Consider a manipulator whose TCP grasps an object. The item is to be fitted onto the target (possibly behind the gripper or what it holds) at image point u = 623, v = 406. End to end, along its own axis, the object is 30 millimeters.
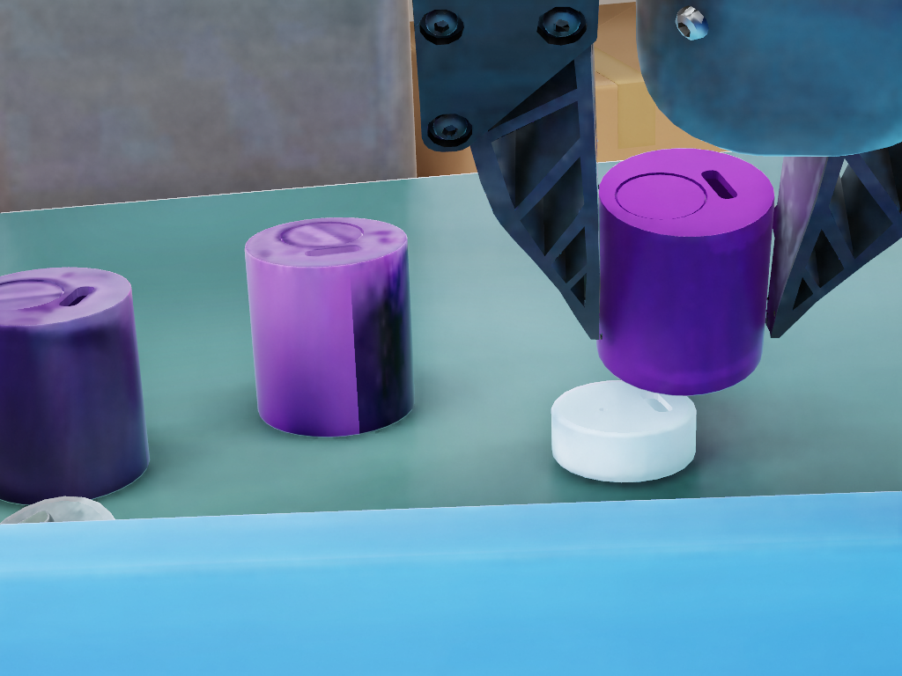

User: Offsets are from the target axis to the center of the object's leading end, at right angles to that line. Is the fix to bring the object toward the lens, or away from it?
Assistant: Toward the lens, 15.4 mm.
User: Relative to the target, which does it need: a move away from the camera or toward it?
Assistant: toward
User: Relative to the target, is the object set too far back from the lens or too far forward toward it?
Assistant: Too far back from the lens, 15.4 mm.
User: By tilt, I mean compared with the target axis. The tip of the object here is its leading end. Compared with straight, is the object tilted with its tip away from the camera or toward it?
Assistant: It's tilted with its tip away from the camera.
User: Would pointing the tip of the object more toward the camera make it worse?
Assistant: No
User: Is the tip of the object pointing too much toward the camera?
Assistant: No
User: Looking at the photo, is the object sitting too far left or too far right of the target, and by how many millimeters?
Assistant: Too far right, 9.0 mm
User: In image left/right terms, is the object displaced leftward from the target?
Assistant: No
